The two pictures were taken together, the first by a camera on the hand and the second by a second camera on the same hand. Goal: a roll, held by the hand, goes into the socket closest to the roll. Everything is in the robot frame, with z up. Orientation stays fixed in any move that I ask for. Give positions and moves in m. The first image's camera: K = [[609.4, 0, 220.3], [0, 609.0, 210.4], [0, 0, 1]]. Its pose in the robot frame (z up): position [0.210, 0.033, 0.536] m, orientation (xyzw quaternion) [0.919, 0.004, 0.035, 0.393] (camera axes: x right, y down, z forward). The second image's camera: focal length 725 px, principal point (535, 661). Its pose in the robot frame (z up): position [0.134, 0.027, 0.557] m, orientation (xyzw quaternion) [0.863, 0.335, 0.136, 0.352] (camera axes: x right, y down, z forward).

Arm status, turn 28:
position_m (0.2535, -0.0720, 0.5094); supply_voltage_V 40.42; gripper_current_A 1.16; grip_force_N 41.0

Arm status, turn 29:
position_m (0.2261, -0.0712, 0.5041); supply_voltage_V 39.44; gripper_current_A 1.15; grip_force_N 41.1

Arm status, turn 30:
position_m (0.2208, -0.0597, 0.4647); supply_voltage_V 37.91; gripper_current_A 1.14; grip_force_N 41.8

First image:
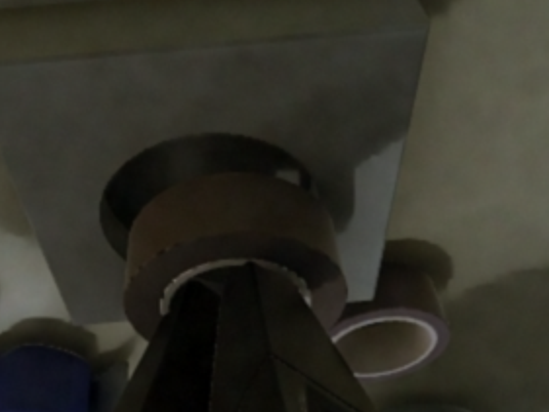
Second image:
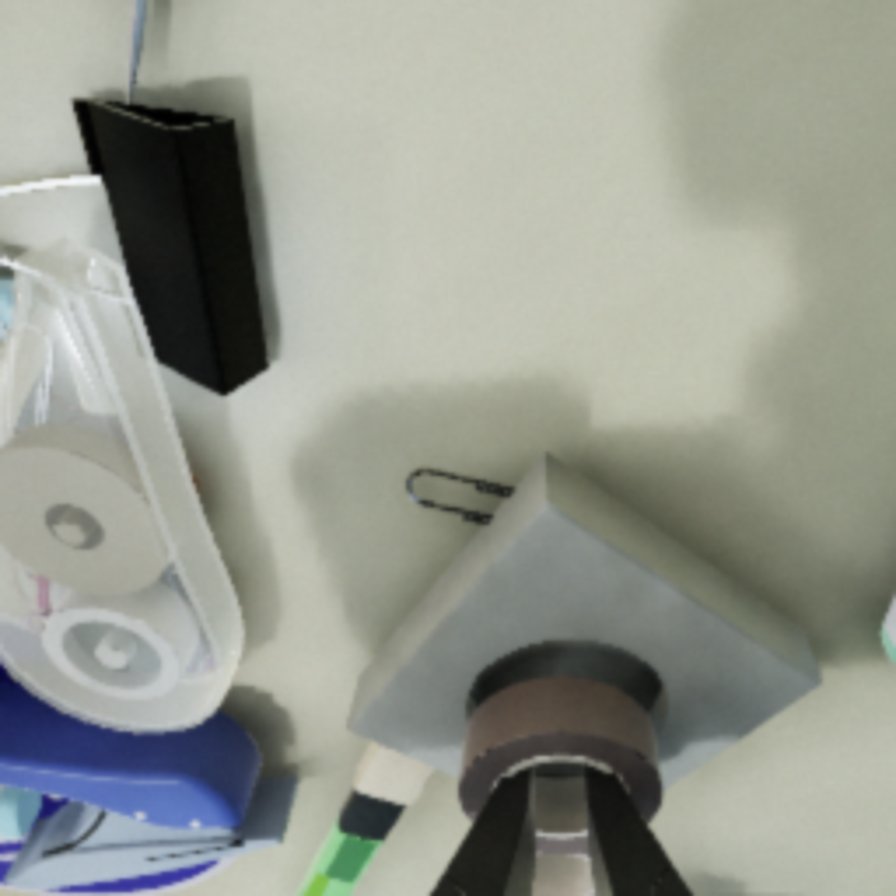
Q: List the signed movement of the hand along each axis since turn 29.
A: (-0.0053, 0.0115, -0.0394)
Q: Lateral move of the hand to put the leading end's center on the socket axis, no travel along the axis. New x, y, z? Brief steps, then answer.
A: Now at (0.2208, -0.0597, 0.4647)
Move by (-0.0044, 0.0068, 0.0000)
x: 0.2208 - 0.0044 = 0.2164
y: -0.0597 + 0.0068 = -0.0529
z: 0.4647 + 0.0000 = 0.4647
=> (0.2164, -0.0529, 0.4647)
